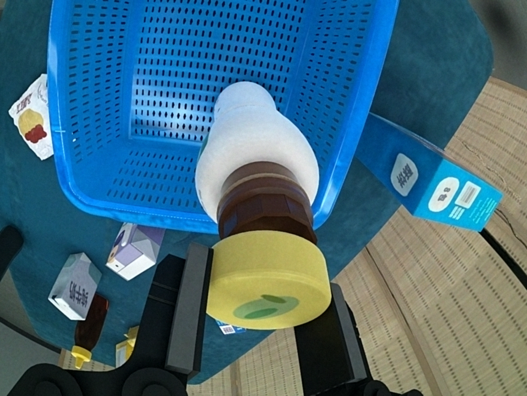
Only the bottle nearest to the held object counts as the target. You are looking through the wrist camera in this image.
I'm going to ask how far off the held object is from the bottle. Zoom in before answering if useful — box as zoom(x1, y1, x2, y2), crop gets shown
zoom(170, 160, 380, 370)
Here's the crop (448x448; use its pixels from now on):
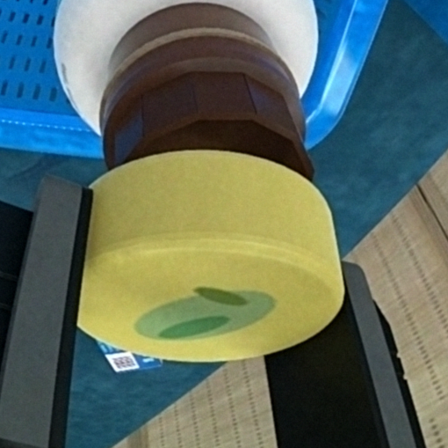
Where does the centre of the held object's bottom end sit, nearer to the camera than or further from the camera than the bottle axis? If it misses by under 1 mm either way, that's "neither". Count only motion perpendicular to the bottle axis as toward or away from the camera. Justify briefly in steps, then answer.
Leading end at (201,231), bottle at (215,193)
Gap along the axis ≈ 8.3 mm
Pushed straight on, it lands at (196,194)
Its miss has a component of 2.1 px nearer to the camera
Scale that way ≈ 4.15 px/mm
Offset = 2.1 / 4.15 = 0.5 mm
So: neither
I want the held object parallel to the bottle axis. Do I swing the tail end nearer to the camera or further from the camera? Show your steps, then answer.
Leading end at (201,231)
10 mm back along its center line: (201,288)
If it were straight, that would be at (209,283)
The difference has a component of 4.2 px further from the camera
At about 3.86 px/mm, that's 4.2 / 3.86 = 1.1 mm
Its tail end leans asin(1.1 / 10) = 6° that way, so its leading end points nearer to the camera
So: Nearer
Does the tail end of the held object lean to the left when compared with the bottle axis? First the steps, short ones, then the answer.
Leading end at (201,231)
10 mm back along its center line: (201,288)
If it were straight, that would be at (209,283)
The difference has a component of 9.0 px to the left
At about 6.96 px/mm, that's 9.0 / 6.96 = 1.3 mm
Its tail end leans asin(1.3 / 10) = 7° that way, so its leading end points to the right
So: Yes
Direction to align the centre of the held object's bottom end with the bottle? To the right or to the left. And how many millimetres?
Right, 3.1 mm
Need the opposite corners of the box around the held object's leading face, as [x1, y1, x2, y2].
[73, 145, 329, 289]
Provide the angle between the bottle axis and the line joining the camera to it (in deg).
46°
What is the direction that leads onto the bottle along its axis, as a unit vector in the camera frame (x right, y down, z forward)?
[-0.11, -0.54, 0.83]
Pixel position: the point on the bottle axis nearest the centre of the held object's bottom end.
(222,230)
